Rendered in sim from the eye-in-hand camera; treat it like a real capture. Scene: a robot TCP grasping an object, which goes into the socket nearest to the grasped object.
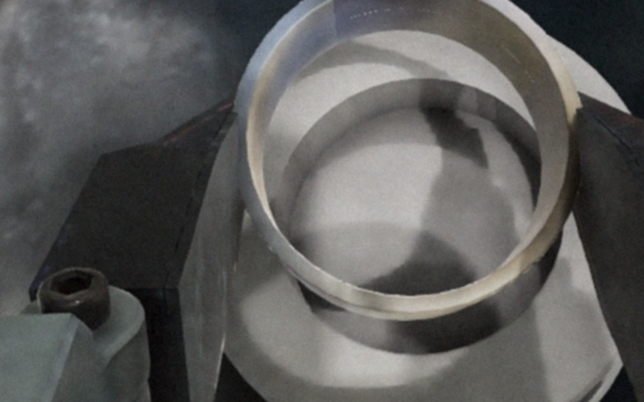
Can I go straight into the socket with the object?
No. Swing the object's top 5.3° left and 12.9° to the far side, pivoting on its leading end. Then push it straight in.

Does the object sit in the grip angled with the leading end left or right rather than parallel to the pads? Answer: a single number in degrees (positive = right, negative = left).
0.2
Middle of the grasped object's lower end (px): [401, 163]
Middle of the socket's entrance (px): [415, 208]
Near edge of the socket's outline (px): [461, 348]
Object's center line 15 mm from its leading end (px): [405, 140]
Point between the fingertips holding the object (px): [400, 109]
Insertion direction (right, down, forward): [0.19, 0.42, 0.89]
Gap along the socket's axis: 1.83 cm
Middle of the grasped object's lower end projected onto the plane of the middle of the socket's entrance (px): [414, 205]
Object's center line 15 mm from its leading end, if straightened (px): [387, 120]
